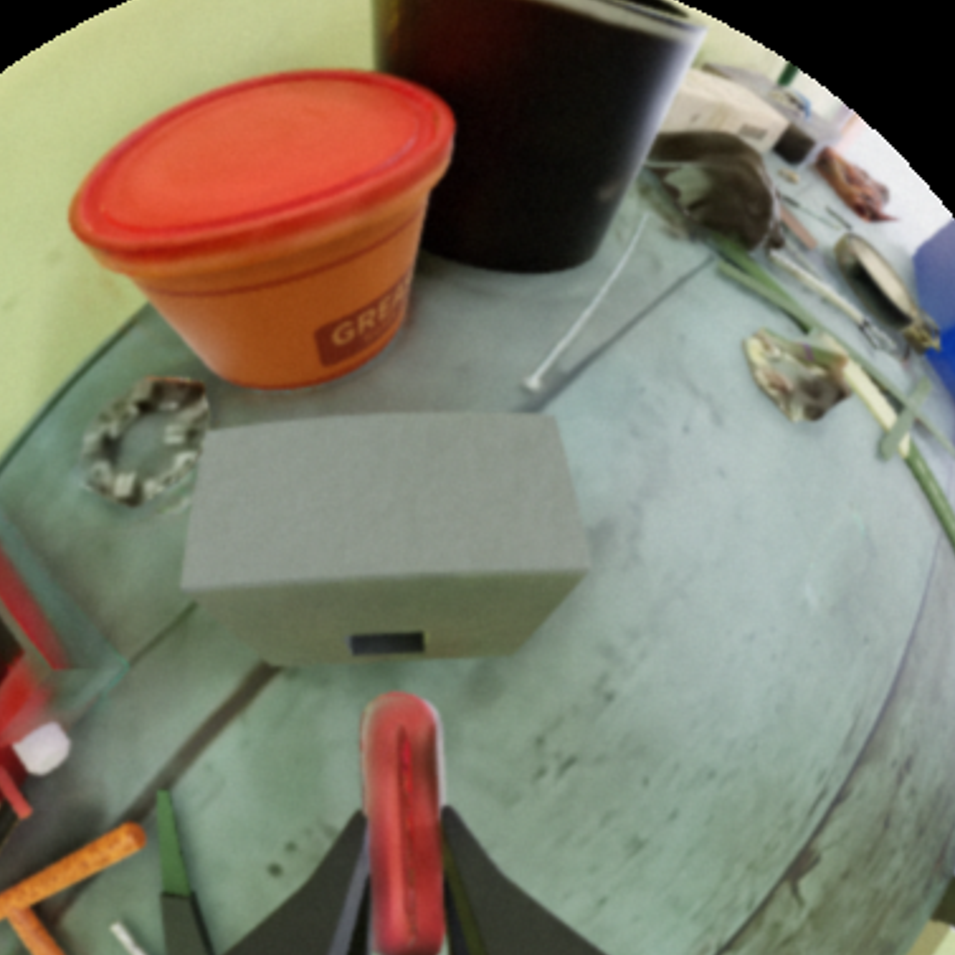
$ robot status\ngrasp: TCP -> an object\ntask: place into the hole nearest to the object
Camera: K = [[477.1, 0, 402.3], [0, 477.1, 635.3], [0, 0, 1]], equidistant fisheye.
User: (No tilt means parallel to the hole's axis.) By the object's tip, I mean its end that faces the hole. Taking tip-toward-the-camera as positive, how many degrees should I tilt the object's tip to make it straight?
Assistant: -5 degrees

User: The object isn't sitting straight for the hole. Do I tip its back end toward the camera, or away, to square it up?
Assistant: Toward

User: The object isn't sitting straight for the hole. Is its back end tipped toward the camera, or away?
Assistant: Away

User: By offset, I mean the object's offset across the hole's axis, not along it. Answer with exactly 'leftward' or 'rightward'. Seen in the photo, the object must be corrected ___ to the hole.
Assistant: leftward

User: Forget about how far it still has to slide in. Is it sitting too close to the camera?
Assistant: No
